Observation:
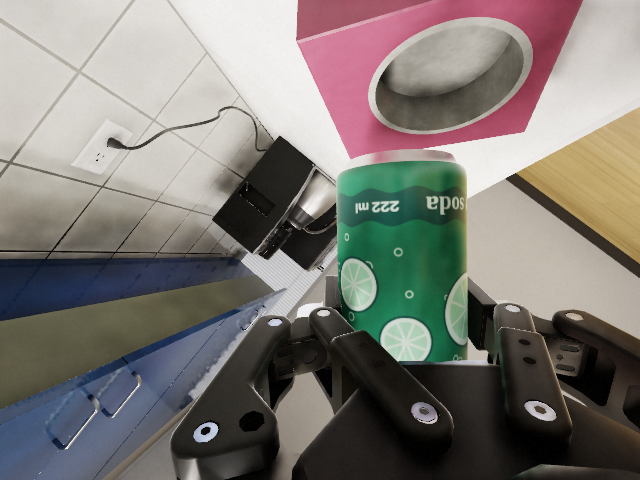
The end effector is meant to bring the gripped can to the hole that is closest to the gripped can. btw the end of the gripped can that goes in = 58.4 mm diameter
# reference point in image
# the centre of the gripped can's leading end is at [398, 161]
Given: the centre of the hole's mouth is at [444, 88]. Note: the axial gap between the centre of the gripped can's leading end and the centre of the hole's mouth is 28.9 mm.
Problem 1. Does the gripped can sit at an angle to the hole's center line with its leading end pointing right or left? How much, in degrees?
Right, 5 degrees

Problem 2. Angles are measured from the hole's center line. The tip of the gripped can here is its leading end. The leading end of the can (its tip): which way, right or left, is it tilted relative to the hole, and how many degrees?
Right, 5°

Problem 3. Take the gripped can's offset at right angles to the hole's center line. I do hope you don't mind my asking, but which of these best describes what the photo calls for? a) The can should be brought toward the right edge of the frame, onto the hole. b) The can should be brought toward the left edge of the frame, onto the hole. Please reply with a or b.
a

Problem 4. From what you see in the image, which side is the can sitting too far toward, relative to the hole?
The left

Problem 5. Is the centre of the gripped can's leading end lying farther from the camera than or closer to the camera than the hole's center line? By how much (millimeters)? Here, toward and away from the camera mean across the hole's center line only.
Farther, 6.6 mm

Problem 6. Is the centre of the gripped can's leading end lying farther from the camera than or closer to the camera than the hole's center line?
Farther

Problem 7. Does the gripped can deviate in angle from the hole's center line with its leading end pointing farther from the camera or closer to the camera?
Closer

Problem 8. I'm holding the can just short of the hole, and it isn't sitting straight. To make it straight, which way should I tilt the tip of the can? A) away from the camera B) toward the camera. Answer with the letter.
A

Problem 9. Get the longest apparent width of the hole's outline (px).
155 px

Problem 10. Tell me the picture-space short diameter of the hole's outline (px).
94 px

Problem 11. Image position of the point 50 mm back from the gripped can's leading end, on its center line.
[399, 267]

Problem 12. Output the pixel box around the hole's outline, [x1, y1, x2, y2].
[375, 25, 523, 130]

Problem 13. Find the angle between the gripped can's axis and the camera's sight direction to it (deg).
79 degrees

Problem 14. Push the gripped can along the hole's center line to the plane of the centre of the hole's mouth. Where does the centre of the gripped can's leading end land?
[394, 109]

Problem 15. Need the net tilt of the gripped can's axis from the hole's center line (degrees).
19 degrees
